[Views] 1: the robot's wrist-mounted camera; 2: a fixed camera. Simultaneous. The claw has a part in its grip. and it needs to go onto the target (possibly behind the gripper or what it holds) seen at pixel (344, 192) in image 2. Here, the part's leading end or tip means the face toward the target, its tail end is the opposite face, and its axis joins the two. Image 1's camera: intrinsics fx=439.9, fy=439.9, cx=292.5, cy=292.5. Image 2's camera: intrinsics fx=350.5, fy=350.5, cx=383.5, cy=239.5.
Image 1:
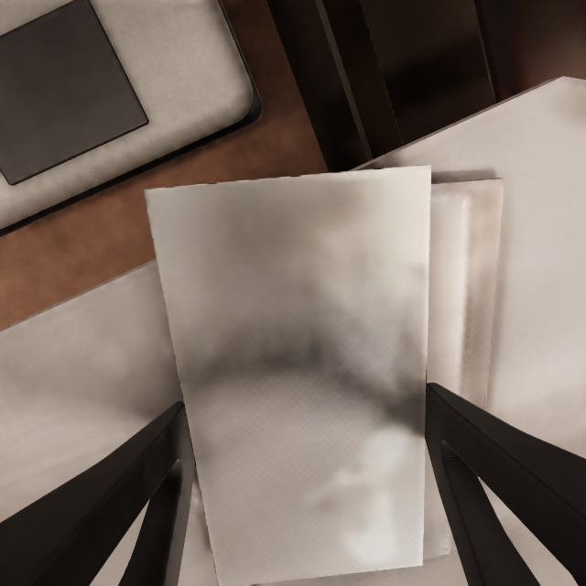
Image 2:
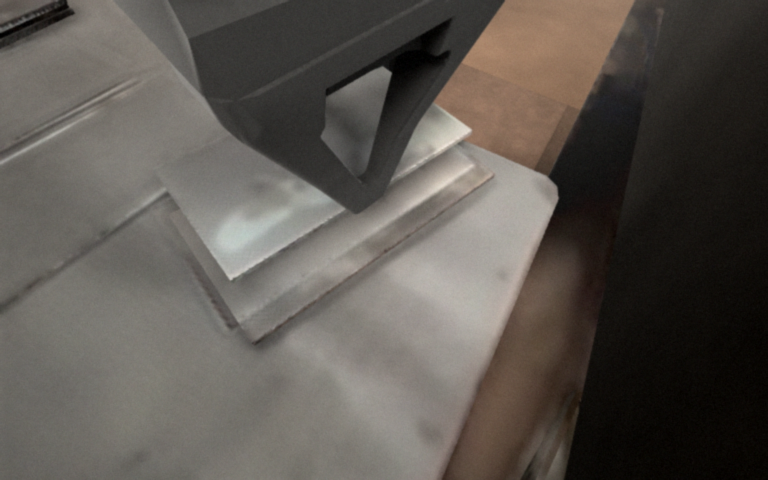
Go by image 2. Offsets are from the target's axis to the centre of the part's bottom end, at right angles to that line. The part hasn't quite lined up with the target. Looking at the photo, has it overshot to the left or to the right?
It has overshot to the left.
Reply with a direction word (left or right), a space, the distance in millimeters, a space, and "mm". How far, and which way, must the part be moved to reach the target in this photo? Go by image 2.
right 6.8 mm
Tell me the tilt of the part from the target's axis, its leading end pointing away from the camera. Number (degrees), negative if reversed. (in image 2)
-1
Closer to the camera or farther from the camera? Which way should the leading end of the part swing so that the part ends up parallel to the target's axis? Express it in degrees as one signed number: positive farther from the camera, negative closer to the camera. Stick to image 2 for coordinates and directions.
1
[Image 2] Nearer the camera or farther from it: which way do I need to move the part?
Nearer the camera.
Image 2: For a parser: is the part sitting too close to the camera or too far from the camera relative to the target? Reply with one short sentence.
It is too far from the camera.
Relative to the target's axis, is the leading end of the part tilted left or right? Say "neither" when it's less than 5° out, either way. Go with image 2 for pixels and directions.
neither
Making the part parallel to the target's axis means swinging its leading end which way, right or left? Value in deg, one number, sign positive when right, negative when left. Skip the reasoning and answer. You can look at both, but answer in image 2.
-1
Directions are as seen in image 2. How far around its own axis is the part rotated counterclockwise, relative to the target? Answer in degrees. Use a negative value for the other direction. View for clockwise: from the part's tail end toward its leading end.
1
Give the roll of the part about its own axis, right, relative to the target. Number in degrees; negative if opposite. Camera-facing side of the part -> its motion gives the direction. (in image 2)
1
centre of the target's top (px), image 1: [378, 404]
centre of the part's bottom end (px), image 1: [306, 404]
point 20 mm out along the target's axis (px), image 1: [400, 454]
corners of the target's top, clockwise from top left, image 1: [241, 198], [507, 177], [475, 551], [281, 575]
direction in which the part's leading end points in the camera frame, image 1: [-0.06, -0.32, 0.94]
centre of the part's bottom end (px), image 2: [324, 152]
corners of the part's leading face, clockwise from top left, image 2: [155, 172], [381, 71], [470, 135], [232, 284]
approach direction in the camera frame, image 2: [-0.07, 0.53, 0.84]
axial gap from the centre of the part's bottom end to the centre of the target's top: 3.3 mm
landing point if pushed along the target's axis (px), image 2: [325, 158]
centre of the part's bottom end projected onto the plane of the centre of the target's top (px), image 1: [305, 397]
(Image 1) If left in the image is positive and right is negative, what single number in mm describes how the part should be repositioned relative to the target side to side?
-17.8 mm
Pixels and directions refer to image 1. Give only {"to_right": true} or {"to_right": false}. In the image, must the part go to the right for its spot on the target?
{"to_right": true}
